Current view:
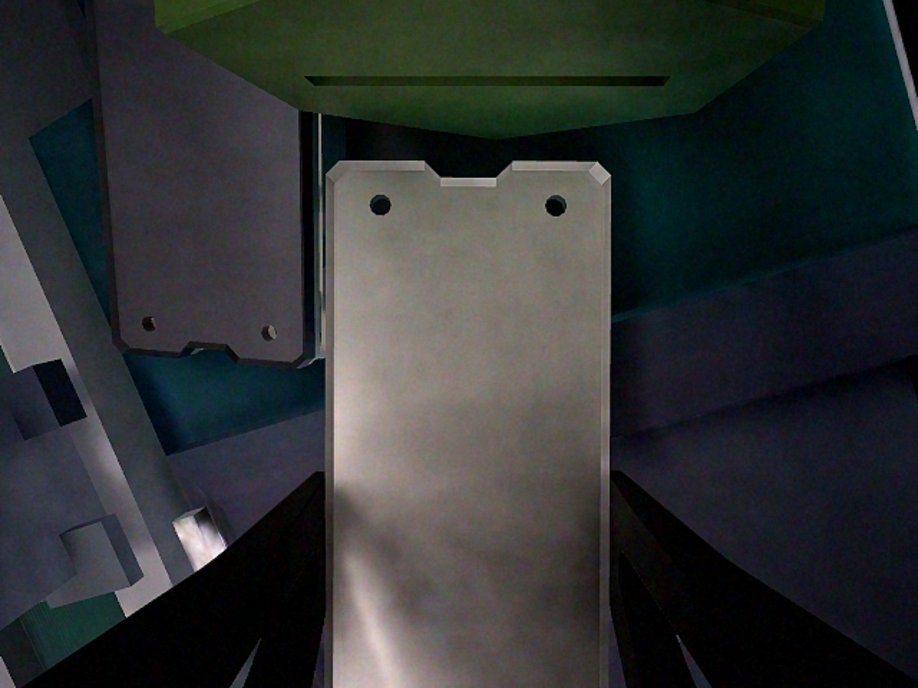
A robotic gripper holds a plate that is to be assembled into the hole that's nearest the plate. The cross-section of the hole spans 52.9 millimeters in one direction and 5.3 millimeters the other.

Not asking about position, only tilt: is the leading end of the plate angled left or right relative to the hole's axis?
Left
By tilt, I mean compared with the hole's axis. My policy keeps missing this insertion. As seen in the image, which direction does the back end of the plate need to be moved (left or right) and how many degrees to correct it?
Left, 2 degrees
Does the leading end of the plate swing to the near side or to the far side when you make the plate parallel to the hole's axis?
Near side
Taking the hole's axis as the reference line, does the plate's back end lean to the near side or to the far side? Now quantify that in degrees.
11° to the near side
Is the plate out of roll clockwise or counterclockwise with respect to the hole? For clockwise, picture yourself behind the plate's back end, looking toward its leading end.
Clockwise
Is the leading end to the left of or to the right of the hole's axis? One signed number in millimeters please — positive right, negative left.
-2
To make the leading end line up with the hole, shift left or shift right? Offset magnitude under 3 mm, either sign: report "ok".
ok
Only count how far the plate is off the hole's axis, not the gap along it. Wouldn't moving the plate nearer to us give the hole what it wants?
Yes
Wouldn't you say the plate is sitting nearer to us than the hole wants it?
No
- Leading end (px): (468, 163)
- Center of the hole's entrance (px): (482, 81)
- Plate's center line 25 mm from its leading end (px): (467, 298)
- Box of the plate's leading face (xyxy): [329, 158, 604, 167]
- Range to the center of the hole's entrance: 9.2 cm
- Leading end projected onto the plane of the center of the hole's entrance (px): (469, 109)
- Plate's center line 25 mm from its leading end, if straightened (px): (464, 298)
